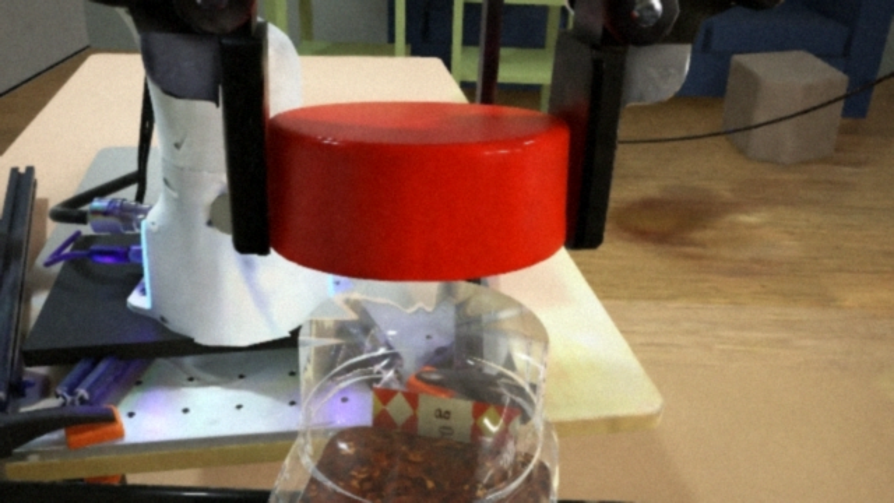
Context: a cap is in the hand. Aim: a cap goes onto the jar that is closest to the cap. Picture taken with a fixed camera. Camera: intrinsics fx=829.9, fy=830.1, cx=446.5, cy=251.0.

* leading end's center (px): [416, 234]
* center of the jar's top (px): [424, 334]
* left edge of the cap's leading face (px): [267, 232]
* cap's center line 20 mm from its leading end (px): [417, 129]
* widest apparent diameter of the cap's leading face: 298 px
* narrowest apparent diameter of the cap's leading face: 84 px
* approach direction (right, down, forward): [-0.03, 0.90, 0.44]
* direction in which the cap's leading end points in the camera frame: [-0.02, 0.96, 0.29]
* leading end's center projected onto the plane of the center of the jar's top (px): [414, 330]
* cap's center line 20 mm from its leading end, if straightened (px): [418, 133]

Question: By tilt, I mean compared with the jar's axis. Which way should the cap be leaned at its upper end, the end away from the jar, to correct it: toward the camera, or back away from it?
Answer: Toward the camera

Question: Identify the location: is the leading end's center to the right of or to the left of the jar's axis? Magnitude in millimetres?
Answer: left, 2.0 mm

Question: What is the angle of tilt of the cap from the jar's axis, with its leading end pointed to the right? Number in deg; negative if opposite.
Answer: 0.8
